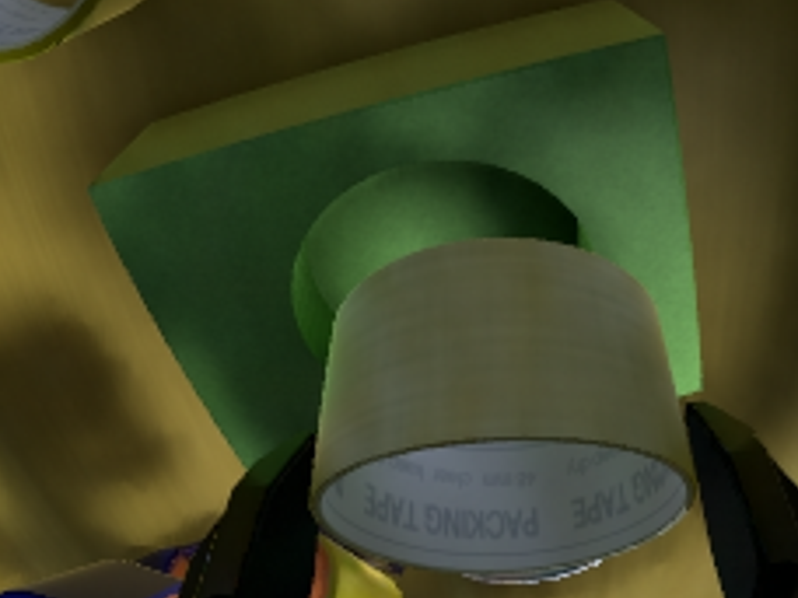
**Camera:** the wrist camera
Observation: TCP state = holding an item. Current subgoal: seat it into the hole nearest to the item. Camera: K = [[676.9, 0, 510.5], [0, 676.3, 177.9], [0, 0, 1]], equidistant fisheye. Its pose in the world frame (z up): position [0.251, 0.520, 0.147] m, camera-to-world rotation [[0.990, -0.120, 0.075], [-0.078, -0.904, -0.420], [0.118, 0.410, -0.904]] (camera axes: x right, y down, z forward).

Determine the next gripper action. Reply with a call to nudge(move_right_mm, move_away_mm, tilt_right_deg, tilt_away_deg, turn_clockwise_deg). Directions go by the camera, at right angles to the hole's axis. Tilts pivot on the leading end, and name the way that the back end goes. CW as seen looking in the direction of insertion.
nudge(-11.2, -3.6, 5, -16, 0)

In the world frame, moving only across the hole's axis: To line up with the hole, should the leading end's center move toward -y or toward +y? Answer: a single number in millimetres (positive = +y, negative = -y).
3.8

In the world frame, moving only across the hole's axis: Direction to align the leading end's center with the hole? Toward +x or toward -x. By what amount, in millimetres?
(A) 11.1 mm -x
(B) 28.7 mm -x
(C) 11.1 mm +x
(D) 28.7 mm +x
A

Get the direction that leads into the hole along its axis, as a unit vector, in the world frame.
[0.00, 0.00, -1.00]

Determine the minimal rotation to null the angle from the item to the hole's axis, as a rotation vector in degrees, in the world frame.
[-15, 5, 0]

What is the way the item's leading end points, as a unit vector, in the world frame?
[0.09, 0.26, -0.96]
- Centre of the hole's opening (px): (447, 303)
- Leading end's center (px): (497, 350)
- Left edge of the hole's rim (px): (295, 317)
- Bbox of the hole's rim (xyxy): [292, 160, 599, 414]
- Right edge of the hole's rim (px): (599, 285)
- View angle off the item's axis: 54.8°
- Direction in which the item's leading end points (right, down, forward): [-0.05, -0.64, 0.76]
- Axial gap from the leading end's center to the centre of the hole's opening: 17.5 mm
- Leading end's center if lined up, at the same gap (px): (449, 344)
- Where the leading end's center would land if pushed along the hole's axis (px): (490, 310)
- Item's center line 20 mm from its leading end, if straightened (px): (506, 406)
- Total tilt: 16.2°
